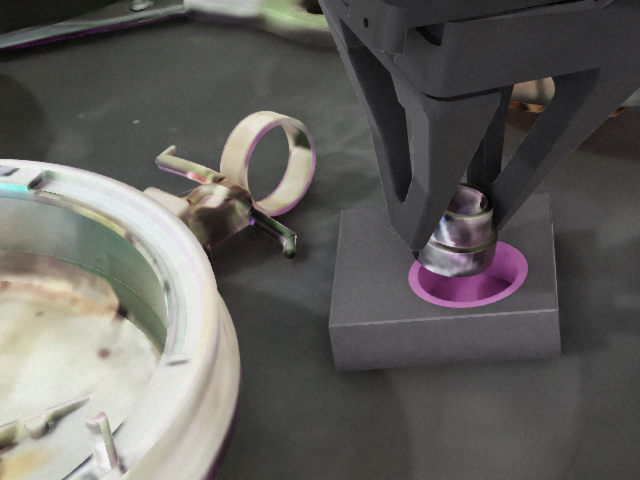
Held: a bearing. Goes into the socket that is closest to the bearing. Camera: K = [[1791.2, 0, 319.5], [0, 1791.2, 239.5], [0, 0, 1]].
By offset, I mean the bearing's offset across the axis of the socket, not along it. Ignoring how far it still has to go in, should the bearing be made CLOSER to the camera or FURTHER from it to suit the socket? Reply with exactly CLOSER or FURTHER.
CLOSER
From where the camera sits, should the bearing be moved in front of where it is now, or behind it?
in front
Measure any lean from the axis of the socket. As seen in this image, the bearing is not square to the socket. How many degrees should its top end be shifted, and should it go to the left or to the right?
13 degrees, to the left
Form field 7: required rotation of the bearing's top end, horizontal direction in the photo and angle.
Left, 13°
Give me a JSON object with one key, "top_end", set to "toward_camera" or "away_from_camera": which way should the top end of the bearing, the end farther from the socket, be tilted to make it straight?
{"top_end": "away_from_camera"}
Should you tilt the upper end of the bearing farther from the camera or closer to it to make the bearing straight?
farther
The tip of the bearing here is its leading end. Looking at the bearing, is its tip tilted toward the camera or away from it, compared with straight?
away
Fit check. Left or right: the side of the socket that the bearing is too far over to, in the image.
Left
